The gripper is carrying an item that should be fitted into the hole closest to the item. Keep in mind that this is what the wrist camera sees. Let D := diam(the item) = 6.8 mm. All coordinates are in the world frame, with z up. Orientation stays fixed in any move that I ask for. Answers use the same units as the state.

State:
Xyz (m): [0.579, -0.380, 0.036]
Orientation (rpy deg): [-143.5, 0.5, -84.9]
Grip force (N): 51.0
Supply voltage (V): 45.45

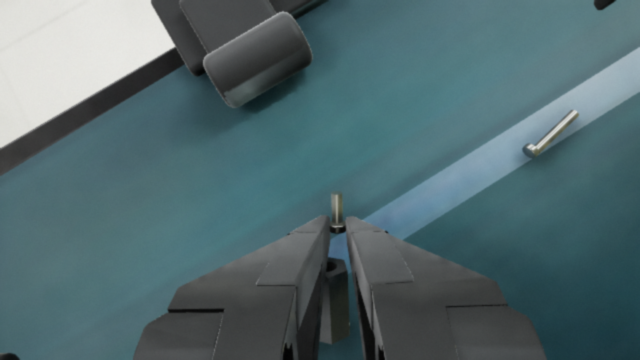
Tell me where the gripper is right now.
[0.579, -0.380, 0.036]

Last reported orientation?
[-143.5, 0.5, -84.9]
